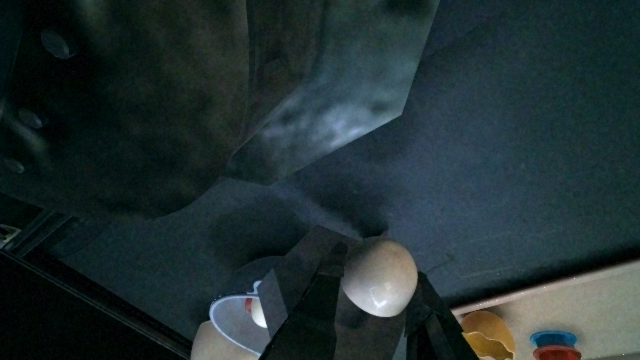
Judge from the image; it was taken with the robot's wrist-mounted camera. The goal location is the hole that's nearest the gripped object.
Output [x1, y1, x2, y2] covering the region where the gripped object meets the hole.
[320, 200, 480, 360]
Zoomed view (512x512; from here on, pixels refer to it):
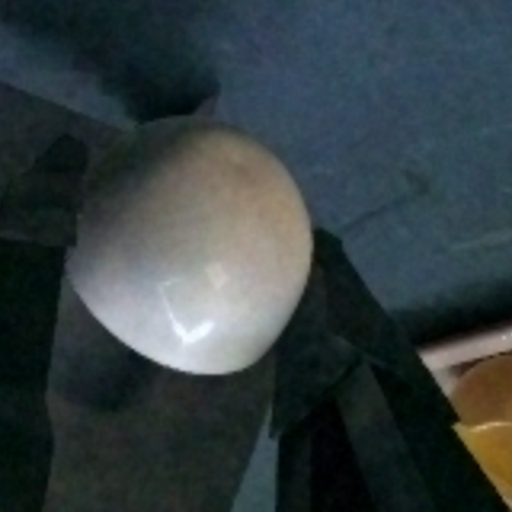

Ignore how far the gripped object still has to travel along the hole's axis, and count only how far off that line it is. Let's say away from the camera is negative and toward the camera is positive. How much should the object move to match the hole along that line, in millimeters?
+2.6 mm

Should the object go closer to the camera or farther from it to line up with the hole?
Closer

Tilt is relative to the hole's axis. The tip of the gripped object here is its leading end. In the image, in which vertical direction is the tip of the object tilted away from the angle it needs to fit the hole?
Down

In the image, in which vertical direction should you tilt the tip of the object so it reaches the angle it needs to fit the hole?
Up

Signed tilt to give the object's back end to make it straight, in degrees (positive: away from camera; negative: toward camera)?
+4°

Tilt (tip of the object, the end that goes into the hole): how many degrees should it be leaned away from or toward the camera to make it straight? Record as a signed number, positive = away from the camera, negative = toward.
-4°
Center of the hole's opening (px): (85, 293)
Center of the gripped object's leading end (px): (170, 263)
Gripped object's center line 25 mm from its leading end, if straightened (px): (265, 194)
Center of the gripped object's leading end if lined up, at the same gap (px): (145, 248)
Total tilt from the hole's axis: 13 degrees
